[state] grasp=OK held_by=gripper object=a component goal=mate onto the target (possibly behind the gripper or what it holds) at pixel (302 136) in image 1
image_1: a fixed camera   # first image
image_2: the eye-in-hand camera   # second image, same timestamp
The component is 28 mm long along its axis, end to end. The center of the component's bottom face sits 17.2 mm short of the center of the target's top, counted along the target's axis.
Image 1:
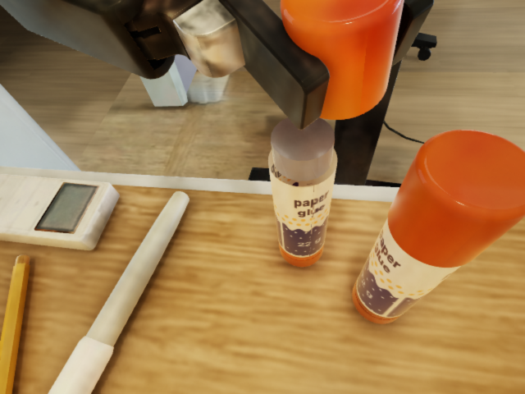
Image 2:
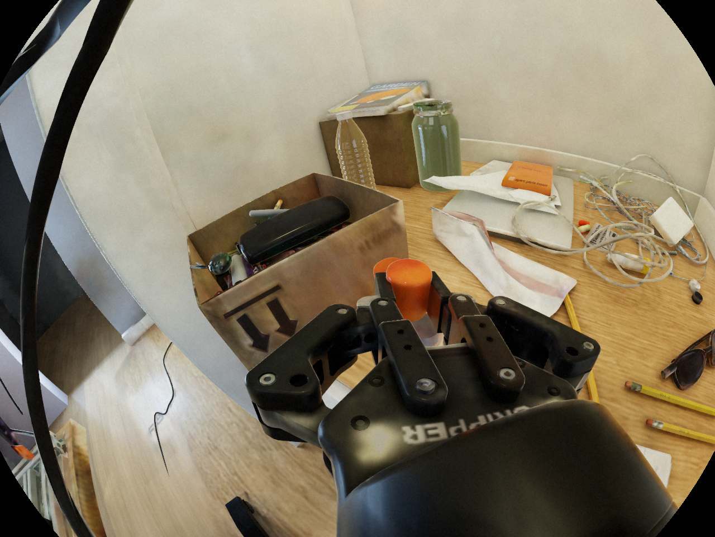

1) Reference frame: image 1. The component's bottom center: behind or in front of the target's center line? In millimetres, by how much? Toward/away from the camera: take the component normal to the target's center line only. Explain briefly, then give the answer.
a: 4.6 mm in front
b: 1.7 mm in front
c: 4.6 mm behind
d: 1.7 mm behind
Image 1: bottom at [338, 83], target at [302, 136]
Image 2: bottom at [405, 307], target at [424, 325]
Let g be the gap along the axis, d the offset away from image 1's camera, and s the offset to the right in image 1
s ≈ 10.1 mm
In image 1 it looks 14.8 mm out along the axis: 0.7 g + 0.71 d - 0.05 s = 14.8
In image 2 it looks 11.9 mm out along the axis: 0.62 g - 0.66 d + 0.42 s = 11.9
Solving: g = 17.2 mm, d = 4.6 mm
Answer: c

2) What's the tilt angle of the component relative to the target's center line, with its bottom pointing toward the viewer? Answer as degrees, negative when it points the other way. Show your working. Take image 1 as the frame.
Bottom at [338, 83]
20 mm back along its center line: [339, 20]
If it were straight, that would be at [348, 11]
The difference has a component of 7.4 px toward the viewer
At about 2.18 px/mm, that's 7.4 / 2.18 = 3.4 mm
Its top leans asin(3.4 / 20) = 10° that way, so its bottom points away from the viewer
Answer: -10

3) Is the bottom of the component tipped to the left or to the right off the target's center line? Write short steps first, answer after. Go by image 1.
Bottom at [338, 83]
20 mm back along its center line: [339, 20]
If it were straight, that would be at [348, 11]
The difference has a component of 8.5 px to the left
At about 4.39 px/mm, that's 8.5 / 4.39 = 1.9 mm
Its top leans asin(1.9 / 20) = 5° that way, so its bottom points to the right
Answer: Right
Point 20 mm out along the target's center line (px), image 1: [303, 84]
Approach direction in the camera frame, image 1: [0.10, 0.55, 0.83]
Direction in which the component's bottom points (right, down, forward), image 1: [0.22, 0.41, 0.89]
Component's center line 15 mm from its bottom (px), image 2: [408, 288]
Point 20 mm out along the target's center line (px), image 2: [423, 304]
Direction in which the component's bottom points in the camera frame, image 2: [0.02, 0.82, 0.57]
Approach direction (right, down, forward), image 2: [0.21, 0.77, 0.61]
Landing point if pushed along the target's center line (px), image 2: [407, 324]
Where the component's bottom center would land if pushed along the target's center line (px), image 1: [333, 127]

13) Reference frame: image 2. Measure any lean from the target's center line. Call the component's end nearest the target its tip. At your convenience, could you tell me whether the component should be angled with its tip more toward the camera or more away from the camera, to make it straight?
Away

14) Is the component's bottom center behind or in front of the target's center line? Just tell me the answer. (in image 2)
Behind

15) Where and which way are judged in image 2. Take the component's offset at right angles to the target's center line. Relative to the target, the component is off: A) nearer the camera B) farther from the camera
B
